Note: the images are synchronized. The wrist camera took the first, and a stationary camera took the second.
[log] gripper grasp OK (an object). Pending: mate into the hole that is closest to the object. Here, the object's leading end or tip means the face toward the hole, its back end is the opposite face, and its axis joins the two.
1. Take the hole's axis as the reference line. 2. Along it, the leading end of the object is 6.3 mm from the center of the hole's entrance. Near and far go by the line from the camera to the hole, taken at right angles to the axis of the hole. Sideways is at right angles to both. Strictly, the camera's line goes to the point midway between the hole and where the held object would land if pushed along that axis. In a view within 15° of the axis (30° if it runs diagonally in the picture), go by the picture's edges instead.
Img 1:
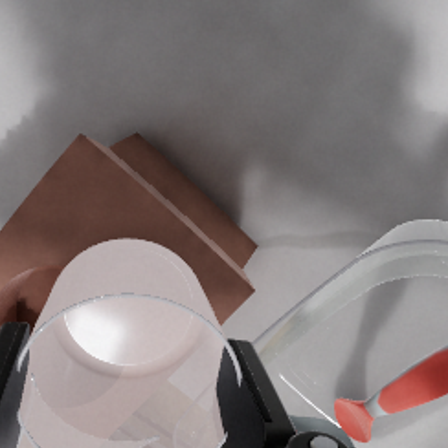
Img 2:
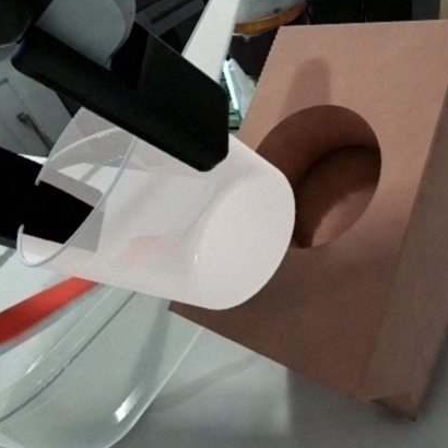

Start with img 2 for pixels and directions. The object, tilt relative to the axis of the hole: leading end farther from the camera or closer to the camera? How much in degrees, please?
13° closer
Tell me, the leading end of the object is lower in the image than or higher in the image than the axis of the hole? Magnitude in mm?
26.1 mm lower
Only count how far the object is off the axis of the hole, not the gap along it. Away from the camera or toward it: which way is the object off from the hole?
away
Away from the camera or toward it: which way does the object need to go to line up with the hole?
toward
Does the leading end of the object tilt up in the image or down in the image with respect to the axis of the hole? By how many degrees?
0°
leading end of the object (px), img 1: [127, 309]
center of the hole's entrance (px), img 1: [55, 339]
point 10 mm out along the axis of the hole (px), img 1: [46, 348]
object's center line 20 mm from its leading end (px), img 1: [127, 340]
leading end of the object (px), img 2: [242, 235]
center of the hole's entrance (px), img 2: [307, 172]
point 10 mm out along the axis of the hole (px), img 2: [291, 159]
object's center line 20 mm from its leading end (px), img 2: [186, 209]
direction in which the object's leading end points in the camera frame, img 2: [0.60, 0.41, 0.68]
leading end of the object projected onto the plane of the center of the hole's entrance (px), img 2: [254, 241]
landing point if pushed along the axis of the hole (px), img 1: [130, 305]
